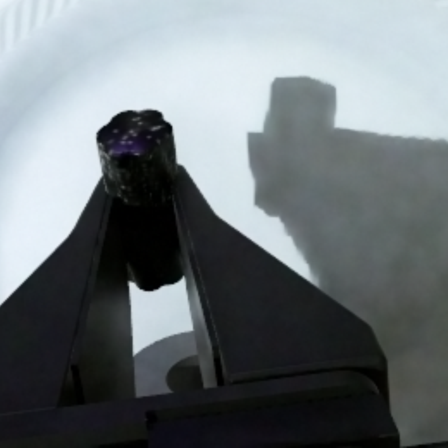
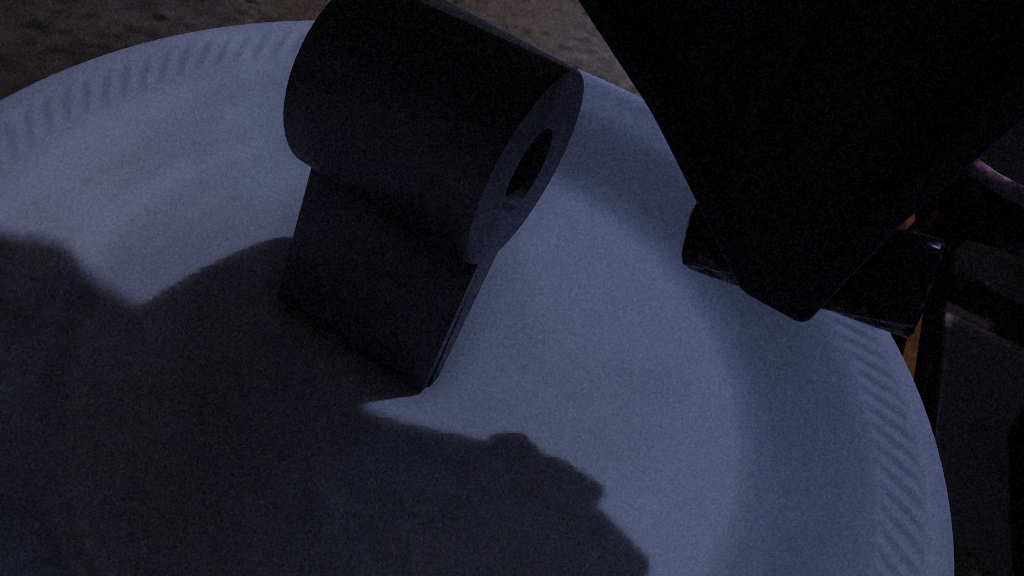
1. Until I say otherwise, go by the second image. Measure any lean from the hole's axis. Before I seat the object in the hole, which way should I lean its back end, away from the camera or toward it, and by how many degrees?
Away from the camera, by 13 degrees.
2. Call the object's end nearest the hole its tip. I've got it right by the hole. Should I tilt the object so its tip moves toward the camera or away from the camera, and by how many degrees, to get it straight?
Tip toward the camera, 13°
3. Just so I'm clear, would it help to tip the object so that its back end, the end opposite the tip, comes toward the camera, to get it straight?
No
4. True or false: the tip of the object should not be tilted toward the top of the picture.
False
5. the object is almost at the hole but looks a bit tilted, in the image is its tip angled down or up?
its tip is angled down.
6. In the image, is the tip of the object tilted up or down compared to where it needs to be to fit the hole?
down
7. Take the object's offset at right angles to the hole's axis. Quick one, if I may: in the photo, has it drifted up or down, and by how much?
Up, 6.3 mm
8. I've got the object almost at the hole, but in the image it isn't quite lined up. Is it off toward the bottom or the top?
top
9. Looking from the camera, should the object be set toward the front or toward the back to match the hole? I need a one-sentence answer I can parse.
It should be set toward the front.
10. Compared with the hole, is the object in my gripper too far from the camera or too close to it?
It's too far from the camera.
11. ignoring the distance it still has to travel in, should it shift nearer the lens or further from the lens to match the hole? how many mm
nearer the lens, 2.8 mm
